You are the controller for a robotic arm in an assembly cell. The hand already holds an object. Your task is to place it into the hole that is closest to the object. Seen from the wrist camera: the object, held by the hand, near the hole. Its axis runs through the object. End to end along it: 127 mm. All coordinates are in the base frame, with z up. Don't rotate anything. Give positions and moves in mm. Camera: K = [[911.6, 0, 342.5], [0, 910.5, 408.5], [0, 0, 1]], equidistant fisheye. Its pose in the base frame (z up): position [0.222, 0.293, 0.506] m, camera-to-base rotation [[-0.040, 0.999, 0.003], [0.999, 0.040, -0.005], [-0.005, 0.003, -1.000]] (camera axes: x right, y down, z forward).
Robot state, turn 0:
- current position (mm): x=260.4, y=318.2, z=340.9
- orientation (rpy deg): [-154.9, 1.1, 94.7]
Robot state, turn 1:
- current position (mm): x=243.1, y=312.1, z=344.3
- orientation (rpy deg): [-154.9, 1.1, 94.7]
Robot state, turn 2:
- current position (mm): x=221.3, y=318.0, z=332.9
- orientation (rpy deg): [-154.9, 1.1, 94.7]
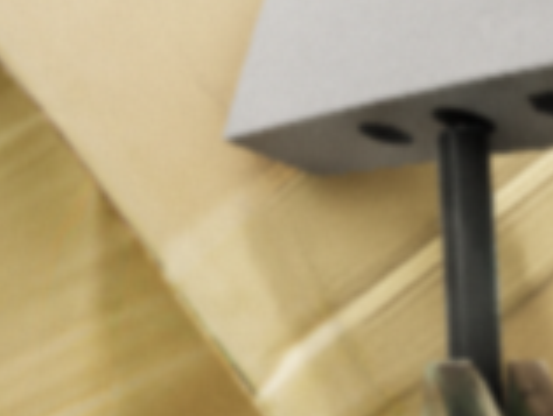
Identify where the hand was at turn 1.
x=243.1, y=312.1, z=344.3
